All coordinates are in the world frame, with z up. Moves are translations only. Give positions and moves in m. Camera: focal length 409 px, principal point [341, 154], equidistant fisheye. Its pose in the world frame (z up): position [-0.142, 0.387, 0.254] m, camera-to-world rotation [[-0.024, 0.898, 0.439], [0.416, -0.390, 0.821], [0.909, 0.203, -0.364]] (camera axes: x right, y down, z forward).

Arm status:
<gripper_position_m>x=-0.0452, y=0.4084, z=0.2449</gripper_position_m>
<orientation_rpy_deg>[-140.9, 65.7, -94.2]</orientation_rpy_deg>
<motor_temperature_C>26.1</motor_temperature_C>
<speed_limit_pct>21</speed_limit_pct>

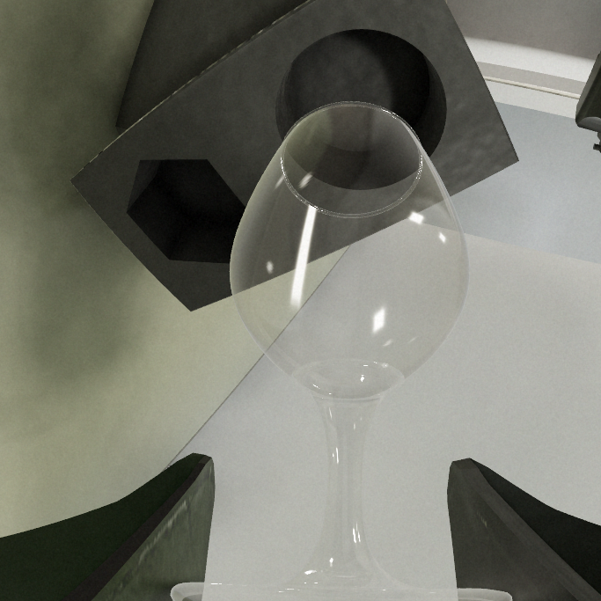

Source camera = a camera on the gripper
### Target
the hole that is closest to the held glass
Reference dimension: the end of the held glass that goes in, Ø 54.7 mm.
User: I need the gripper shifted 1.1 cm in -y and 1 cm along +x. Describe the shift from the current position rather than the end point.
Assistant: x=0.0100, y=-0.0110, z=0.0000
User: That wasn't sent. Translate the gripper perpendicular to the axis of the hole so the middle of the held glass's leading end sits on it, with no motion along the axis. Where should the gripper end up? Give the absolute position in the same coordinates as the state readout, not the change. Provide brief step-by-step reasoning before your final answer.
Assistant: Now at x=-0.0452, y=0.4084, z=0.2449
Move by x=-0.0131, y=0.0011, z=0.0025
x: -0.0452 - 0.0131 = -0.0583
y: 0.4084 + 0.0011 = 0.4095
z: 0.2449 + 0.0025 = 0.2474
Answer: x=-0.0583, y=0.4095, z=0.2474
